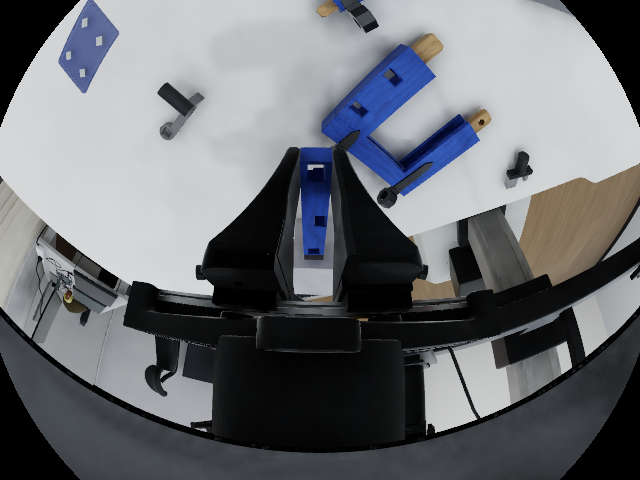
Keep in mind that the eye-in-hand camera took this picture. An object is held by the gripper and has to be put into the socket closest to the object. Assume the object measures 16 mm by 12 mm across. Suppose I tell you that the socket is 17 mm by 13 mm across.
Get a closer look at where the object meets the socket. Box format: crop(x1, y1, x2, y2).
crop(270, 170, 370, 270)
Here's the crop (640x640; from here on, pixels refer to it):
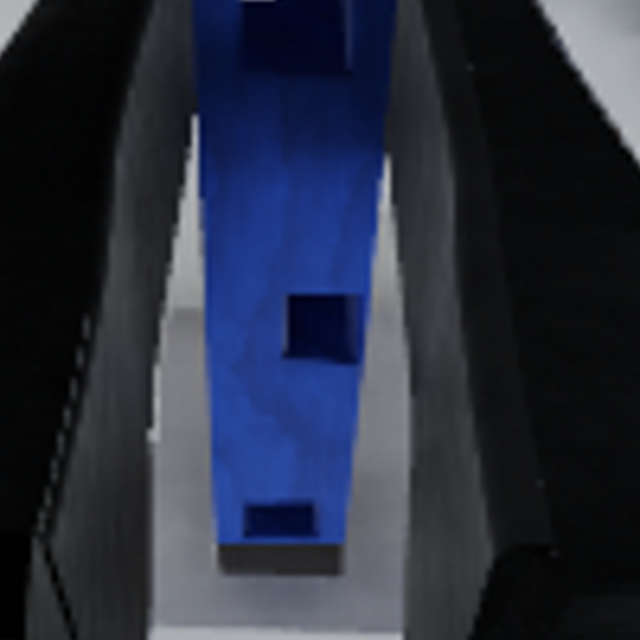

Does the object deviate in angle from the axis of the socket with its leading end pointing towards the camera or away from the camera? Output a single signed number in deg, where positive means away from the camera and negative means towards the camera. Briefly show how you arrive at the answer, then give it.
Leading end at [279, 503]
50 mm back along its center line: [286, 245]
If it were straight, that would be at [284, 207]
The difference has a component of 35.8 px towards the camera
At about 6.97 px/mm, that's 35.8 / 6.97 = 5.1 mm
Its back end leans asin(5.1 / 50) = 6° that way, so its leading end points away from the camera
Answer: +6

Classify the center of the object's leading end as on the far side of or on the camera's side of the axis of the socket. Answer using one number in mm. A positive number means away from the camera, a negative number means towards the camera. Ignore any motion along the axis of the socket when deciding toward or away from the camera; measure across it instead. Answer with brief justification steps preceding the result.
Leading end at [279, 503], socket at [278, 533]
Gap along the axis ≈ 7.4 mm
Pushed straight in, it lands at [278, 536]
Its miss has a component of 3.5 px towards the camera
Scale that way ≈ 6.37 px/mm
Offset = 3.5 / 6.37 = 0.5 mm
Answer: -0.5
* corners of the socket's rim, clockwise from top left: [215, 490], [344, 494], [343, 577], [209, 573]
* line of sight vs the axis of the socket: 35 degrees
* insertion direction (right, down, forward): [-0.03, 0.62, 0.79]
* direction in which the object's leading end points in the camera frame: [-0.04, 0.53, 0.85]
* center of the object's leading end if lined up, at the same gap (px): [279, 499]
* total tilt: 6 degrees
